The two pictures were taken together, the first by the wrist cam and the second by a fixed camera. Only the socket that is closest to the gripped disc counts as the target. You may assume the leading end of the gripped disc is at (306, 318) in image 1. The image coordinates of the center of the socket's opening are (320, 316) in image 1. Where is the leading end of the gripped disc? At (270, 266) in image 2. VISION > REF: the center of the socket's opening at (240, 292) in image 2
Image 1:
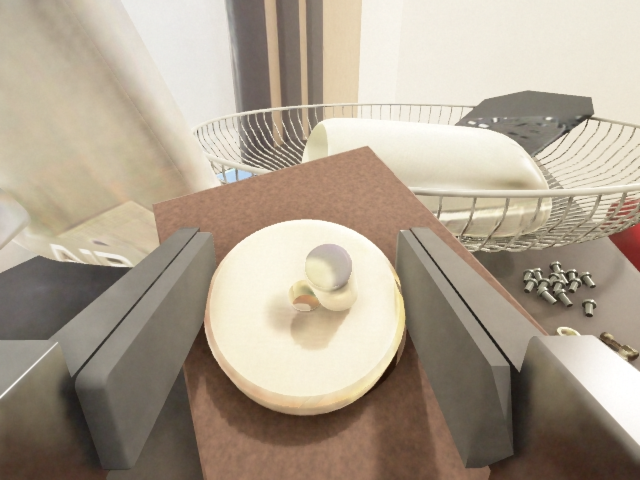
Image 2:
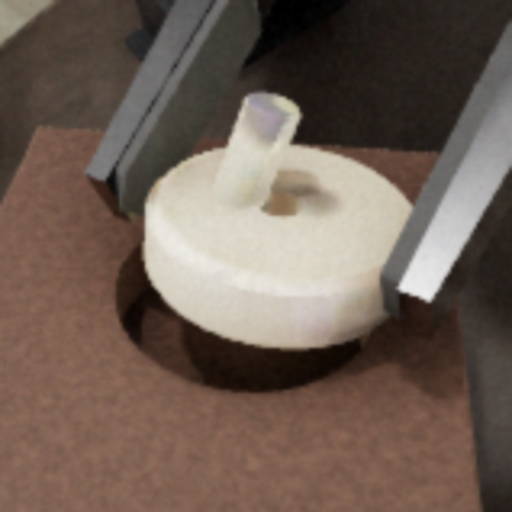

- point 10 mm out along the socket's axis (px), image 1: (320, 294)
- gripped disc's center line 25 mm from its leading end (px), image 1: (304, 262)
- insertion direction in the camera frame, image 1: [0.01, 0.66, 0.75]
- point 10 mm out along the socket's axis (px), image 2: (243, 248)
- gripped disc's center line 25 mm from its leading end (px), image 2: (289, 131)
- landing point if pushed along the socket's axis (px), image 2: (267, 288)
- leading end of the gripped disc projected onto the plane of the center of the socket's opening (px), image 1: (307, 328)

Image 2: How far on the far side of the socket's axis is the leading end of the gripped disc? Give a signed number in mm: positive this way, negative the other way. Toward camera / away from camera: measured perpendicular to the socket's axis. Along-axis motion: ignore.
2

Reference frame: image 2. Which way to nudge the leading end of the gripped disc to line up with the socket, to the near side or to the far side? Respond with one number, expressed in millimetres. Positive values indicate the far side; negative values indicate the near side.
-2

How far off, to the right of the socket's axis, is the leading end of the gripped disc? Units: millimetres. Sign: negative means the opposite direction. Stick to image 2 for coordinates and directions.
4

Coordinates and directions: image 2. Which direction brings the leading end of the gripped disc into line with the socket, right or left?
left

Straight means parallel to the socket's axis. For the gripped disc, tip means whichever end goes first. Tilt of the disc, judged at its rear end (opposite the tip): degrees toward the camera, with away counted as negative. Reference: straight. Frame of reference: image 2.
-6°
